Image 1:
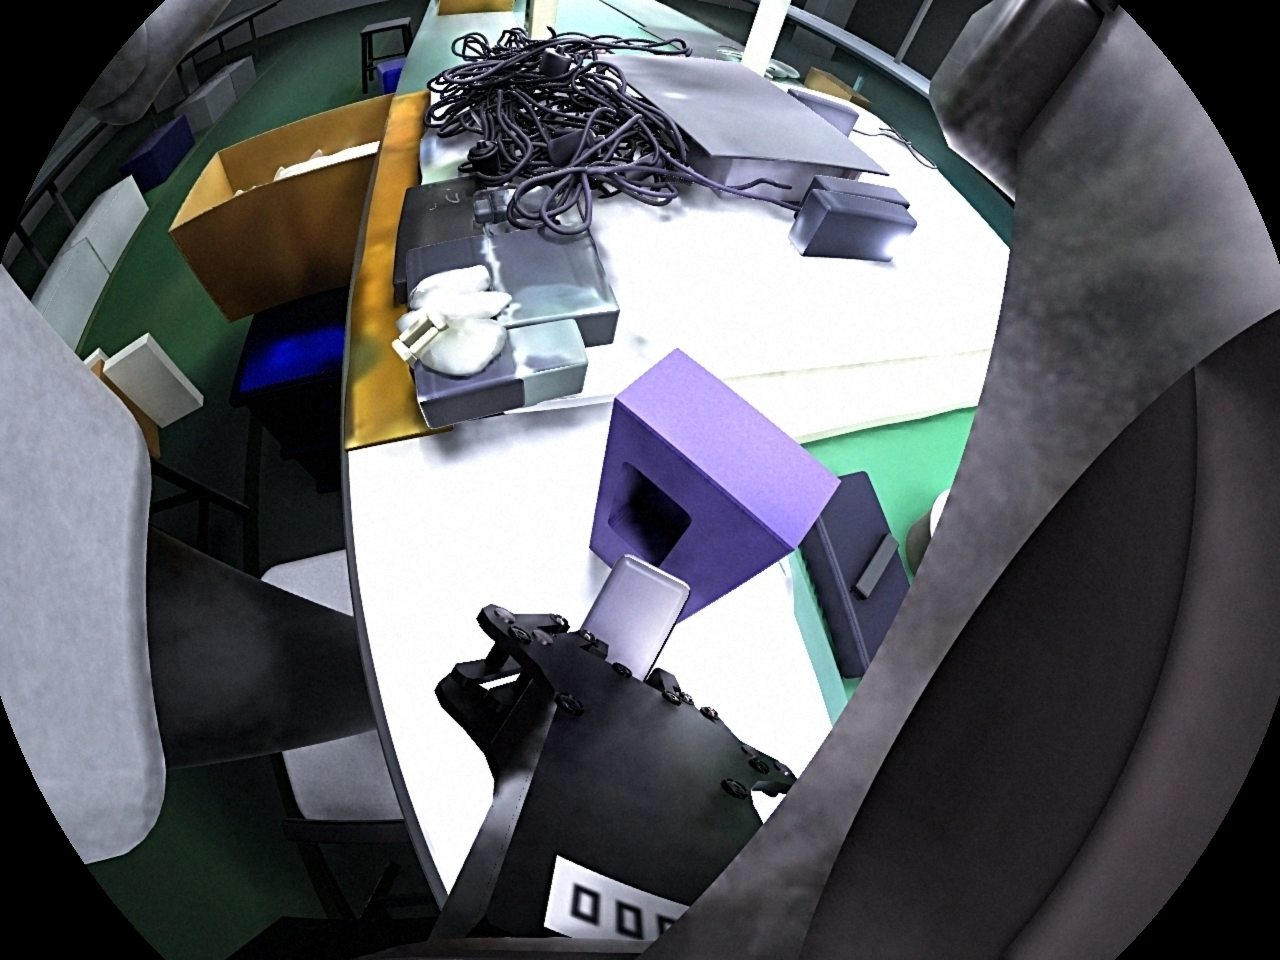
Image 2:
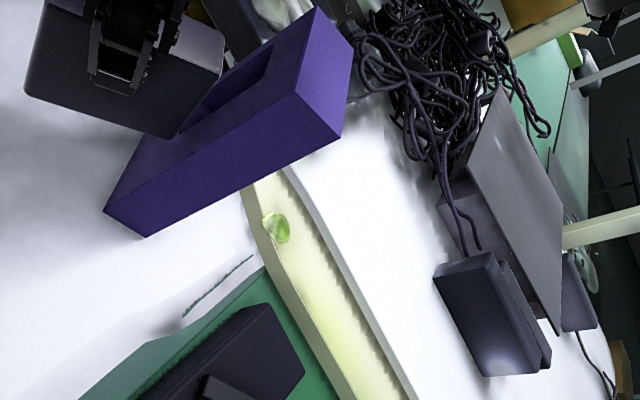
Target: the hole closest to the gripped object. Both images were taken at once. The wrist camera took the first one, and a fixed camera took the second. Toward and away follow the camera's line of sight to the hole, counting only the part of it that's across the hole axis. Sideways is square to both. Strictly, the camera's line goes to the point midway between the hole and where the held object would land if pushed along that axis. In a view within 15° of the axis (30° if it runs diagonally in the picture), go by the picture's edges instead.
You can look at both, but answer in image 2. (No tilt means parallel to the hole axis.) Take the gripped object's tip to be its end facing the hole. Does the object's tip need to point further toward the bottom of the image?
Yes
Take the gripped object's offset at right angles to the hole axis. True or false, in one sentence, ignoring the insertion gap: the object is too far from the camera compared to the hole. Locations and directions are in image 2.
False, it is not too far from the camera.
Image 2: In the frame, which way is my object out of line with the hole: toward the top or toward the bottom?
bottom
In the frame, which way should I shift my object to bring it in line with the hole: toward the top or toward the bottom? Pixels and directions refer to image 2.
top
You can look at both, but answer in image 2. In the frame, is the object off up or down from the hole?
down
